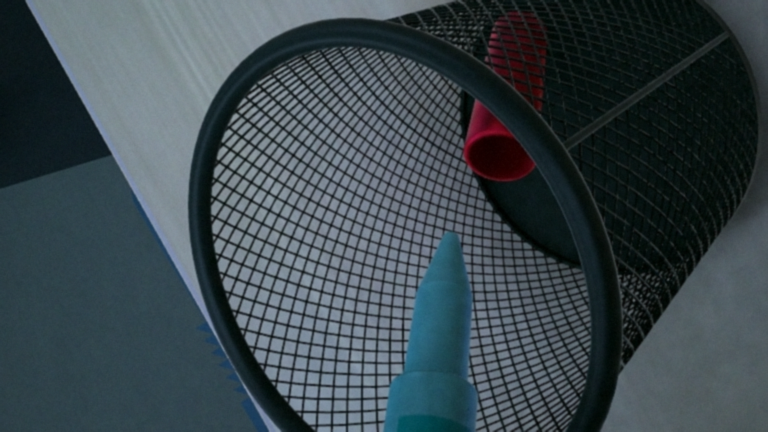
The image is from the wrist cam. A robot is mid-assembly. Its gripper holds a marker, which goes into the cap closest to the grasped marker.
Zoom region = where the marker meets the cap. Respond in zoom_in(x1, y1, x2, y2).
zoom_in(300, 80, 610, 390)
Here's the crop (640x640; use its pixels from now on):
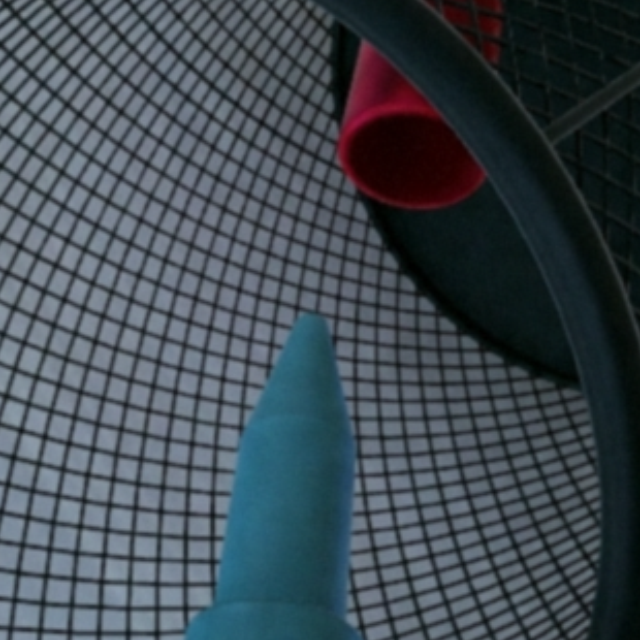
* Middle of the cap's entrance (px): (412, 160)
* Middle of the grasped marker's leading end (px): (312, 320)
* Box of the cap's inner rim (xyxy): [348, 114, 476, 203]
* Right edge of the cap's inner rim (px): (476, 170)
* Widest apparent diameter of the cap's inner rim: 128 px
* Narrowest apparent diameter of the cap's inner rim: 87 px
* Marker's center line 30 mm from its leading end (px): (282, 588)
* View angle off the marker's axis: 53.6 degrees
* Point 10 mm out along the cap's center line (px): (401, 229)

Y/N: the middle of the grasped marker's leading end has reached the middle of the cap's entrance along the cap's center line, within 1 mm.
No
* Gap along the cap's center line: 26 mm
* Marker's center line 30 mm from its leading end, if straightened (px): (262, 581)
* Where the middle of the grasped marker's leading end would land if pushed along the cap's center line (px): (348, 131)

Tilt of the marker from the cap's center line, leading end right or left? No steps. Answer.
Left

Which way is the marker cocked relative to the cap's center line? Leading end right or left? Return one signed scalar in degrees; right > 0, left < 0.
-3.6

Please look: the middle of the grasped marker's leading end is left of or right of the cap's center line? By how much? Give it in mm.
Left, 7 mm

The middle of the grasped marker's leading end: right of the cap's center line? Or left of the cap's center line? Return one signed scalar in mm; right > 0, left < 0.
-7

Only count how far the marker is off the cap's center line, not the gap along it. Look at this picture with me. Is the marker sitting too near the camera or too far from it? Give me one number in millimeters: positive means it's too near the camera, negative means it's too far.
+3 mm

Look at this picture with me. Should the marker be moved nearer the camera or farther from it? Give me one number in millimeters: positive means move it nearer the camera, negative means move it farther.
-3 mm
